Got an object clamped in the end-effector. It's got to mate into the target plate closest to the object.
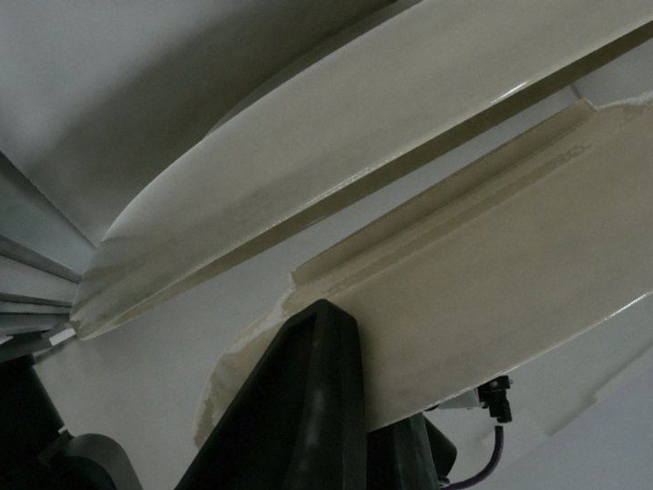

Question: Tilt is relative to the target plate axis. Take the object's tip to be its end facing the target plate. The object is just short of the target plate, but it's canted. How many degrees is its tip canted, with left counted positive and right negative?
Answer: +2.6°
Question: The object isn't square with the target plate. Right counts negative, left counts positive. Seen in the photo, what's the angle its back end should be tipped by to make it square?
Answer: 2.6°
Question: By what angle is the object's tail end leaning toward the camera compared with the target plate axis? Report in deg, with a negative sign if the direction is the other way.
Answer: 0.5
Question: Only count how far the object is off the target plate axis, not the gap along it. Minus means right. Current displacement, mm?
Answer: -4 mm
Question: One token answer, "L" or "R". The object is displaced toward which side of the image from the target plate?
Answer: R
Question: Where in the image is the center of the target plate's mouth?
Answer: (402, 171)
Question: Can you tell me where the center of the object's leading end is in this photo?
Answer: (427, 190)
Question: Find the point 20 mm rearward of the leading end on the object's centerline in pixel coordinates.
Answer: (459, 244)
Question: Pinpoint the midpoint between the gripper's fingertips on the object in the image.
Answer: (316, 347)
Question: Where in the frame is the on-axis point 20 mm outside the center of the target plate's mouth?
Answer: (434, 231)
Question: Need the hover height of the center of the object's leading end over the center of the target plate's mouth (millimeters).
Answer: 9 mm
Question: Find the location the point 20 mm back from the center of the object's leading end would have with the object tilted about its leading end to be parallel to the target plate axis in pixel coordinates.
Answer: (456, 245)
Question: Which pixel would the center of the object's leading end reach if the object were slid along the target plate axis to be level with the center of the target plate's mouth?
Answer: (414, 165)
